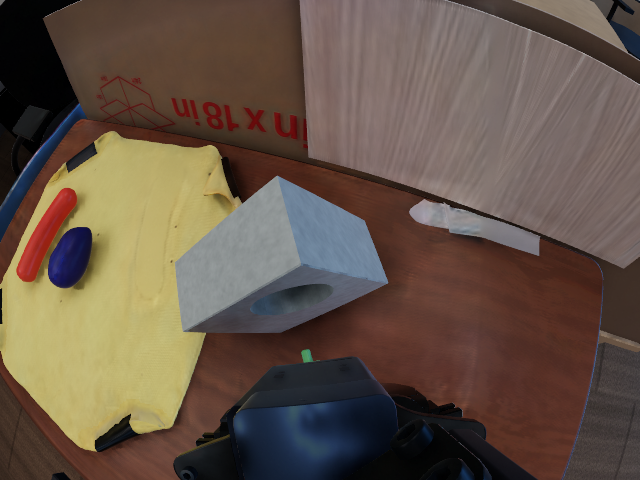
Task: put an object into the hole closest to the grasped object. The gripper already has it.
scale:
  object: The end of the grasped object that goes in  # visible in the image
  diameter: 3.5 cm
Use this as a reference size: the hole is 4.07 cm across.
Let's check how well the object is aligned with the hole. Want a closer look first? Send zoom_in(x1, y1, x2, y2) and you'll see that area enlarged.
zoom_in(200, 220, 370, 390)
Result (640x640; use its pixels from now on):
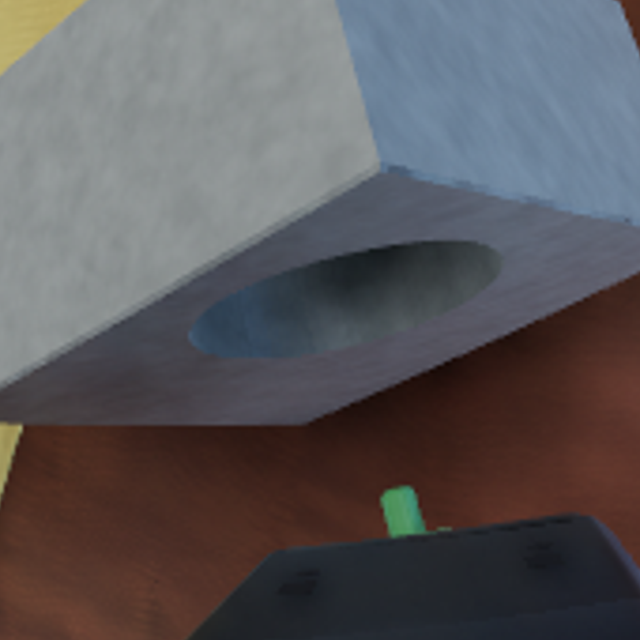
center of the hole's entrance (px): [347, 305]
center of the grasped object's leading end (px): [395, 489]
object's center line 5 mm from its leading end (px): [406, 526]
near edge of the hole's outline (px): [334, 255]
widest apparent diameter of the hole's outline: 324 px
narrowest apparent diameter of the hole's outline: 90 px
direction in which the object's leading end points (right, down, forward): [-0.27, -0.81, 0.52]
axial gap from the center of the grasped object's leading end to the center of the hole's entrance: 22.8 mm
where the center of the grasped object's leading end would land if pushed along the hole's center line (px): [350, 323]

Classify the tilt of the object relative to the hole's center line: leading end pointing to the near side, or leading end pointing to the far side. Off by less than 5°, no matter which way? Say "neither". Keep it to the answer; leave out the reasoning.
far side

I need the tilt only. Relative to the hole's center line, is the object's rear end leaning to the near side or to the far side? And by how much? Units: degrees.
6° to the near side

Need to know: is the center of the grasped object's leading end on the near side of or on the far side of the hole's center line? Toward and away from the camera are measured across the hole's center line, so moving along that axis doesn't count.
far side
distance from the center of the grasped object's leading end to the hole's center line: 8.7 mm
